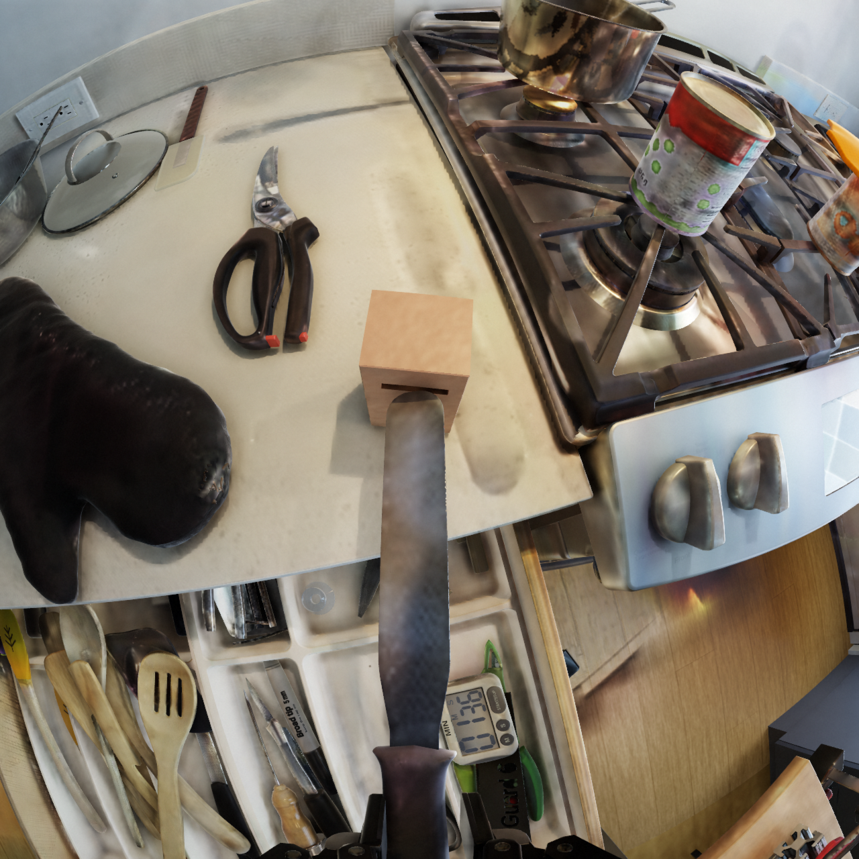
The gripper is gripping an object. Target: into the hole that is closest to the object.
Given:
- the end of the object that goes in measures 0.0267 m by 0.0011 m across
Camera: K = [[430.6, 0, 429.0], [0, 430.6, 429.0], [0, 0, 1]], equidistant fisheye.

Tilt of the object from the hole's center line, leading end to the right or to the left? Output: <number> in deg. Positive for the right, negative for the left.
-5
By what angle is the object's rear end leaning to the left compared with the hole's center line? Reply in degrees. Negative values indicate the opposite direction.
-5
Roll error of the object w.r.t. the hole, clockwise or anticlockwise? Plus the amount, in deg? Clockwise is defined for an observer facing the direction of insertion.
Anticlockwise, 15 degrees
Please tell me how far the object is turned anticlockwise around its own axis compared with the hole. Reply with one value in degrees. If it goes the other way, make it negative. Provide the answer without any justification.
+15
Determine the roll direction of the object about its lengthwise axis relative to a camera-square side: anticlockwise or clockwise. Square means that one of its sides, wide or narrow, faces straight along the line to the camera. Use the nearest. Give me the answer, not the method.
Anticlockwise
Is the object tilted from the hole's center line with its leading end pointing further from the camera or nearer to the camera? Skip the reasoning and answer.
Further
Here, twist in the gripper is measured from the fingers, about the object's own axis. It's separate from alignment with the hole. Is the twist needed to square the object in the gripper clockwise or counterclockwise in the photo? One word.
clockwise
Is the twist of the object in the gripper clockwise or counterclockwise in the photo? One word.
counterclockwise
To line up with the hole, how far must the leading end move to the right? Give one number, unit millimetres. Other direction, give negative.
-0.1
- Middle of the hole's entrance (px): (414, 389)
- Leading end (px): (414, 391)
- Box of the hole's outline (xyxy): [380, 383, 449, 395]
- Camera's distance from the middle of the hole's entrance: 20.1 cm
